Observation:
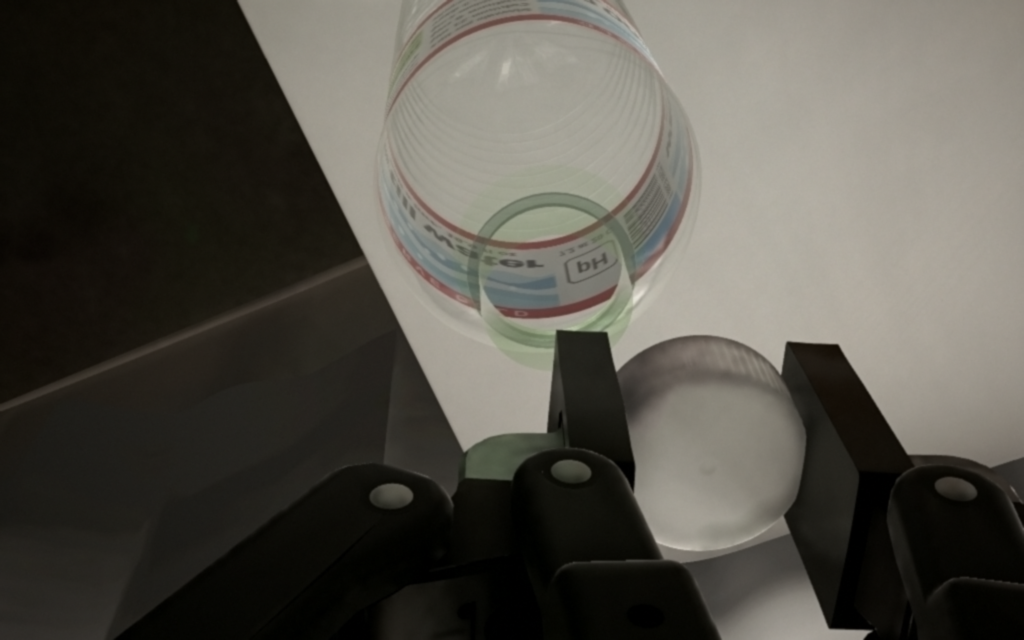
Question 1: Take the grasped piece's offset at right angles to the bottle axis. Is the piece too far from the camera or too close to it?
Too far from the camera, by 8 mm.
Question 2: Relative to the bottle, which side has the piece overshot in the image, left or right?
Right
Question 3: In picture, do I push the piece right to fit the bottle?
No
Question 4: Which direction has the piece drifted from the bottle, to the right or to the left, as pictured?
It has drifted to the right.
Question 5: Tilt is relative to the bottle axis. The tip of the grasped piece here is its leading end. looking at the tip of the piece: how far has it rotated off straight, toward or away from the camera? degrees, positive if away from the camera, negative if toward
+4.7°
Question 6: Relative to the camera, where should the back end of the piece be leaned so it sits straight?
Away from the camera
